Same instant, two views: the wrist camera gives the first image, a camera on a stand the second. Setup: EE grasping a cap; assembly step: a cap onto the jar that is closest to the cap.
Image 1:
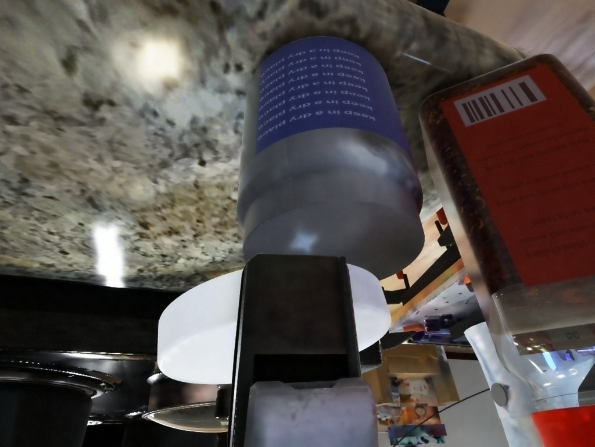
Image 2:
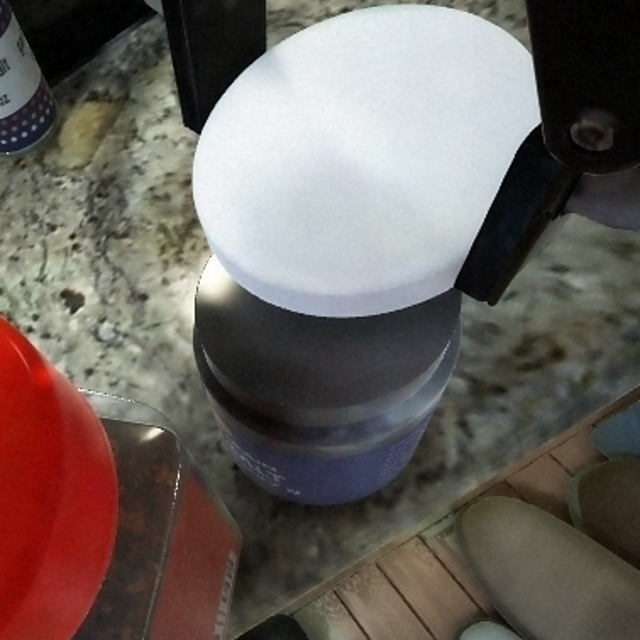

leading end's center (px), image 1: (275, 314)
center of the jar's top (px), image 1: (332, 256)
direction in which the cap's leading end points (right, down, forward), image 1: [-0.19, -0.79, 0.58]
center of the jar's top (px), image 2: (318, 292)
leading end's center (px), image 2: (352, 174)
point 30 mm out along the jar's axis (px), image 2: (317, 206)
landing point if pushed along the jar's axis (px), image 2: (349, 226)
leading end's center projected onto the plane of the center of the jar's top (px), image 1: (275, 263)

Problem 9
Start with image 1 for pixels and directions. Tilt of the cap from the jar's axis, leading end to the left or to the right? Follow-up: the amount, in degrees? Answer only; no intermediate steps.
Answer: 9° left

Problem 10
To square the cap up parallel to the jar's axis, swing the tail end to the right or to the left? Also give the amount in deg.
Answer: 9° left

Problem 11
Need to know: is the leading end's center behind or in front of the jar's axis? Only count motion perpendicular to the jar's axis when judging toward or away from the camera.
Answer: behind

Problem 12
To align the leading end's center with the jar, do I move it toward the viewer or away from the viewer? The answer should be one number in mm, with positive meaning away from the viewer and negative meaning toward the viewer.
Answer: -3.0

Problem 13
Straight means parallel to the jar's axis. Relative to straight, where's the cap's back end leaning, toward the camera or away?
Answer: It's leaning toward the camera.

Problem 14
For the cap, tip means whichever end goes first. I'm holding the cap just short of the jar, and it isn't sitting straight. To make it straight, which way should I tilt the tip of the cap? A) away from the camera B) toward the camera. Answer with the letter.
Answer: B

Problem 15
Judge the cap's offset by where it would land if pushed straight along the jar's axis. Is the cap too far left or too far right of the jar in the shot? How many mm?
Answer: Left, 19.0 mm

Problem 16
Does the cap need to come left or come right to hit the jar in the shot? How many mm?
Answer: Right, 19.0 mm

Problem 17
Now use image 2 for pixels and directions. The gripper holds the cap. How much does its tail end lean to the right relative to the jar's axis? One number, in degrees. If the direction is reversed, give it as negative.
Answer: -3

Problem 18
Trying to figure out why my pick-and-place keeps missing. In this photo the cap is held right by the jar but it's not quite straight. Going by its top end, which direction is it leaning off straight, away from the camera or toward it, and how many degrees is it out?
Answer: Toward the camera, 9°

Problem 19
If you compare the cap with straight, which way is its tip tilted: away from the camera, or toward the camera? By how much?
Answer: Away from the camera, 9 degrees
